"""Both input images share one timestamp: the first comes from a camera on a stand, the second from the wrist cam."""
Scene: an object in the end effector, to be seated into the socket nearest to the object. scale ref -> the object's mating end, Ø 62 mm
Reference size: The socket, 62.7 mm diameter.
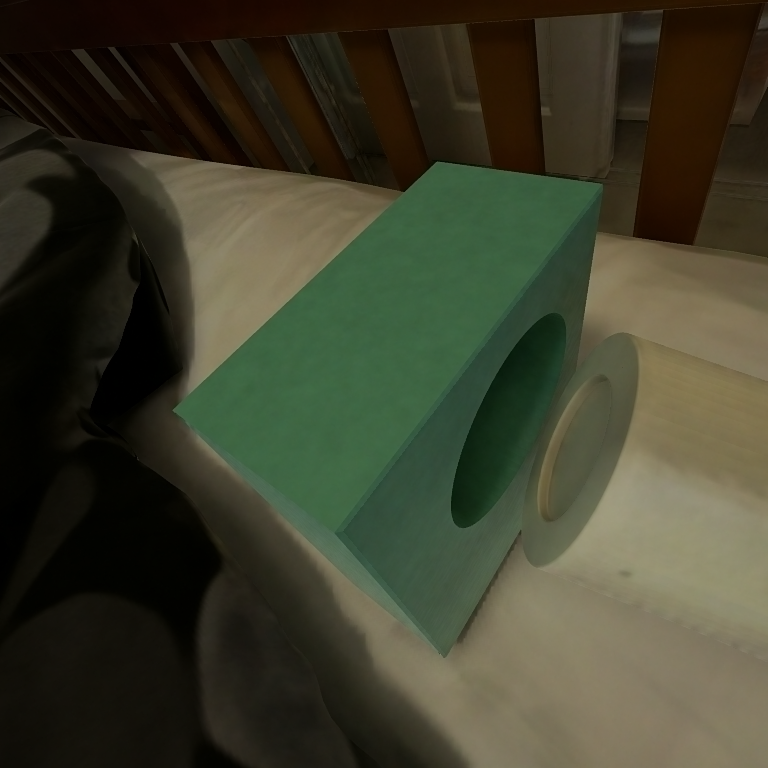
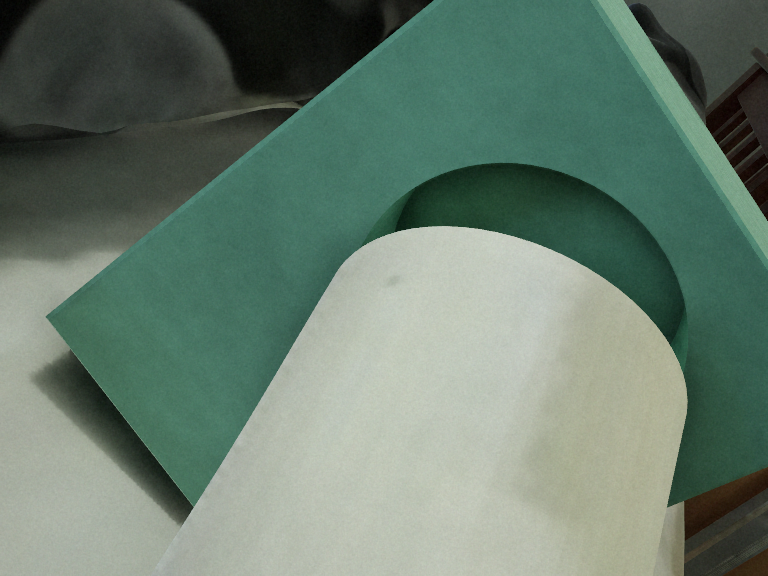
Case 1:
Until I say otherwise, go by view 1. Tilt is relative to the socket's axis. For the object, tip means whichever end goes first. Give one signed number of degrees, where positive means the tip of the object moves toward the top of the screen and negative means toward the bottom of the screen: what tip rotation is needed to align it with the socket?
3
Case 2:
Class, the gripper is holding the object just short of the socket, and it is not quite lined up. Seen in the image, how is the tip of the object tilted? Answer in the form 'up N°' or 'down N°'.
down 3°
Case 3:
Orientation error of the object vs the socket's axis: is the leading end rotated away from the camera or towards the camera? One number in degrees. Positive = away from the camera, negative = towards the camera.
-25
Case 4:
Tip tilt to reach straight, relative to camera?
25° away from the camera.
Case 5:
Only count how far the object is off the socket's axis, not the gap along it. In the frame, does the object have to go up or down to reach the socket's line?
It has to go down in the frame.
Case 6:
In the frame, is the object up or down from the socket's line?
It's up from the line in the frame.
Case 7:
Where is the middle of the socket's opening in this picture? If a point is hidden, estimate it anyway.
(514, 424)
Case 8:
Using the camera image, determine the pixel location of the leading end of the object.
(569, 446)
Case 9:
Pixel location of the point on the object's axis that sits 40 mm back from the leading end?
(727, 507)
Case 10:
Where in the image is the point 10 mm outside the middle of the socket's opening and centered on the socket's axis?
(549, 440)
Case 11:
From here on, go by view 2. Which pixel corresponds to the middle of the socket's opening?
(507, 331)
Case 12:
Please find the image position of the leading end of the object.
(495, 367)
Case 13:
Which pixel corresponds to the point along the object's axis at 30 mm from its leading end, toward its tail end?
(432, 519)
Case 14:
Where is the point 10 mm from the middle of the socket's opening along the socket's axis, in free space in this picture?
(497, 353)
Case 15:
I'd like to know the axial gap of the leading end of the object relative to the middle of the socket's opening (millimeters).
15 mm
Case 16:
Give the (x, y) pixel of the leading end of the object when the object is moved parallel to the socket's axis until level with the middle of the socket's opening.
(510, 332)
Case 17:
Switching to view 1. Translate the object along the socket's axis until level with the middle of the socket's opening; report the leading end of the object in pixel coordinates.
(515, 422)
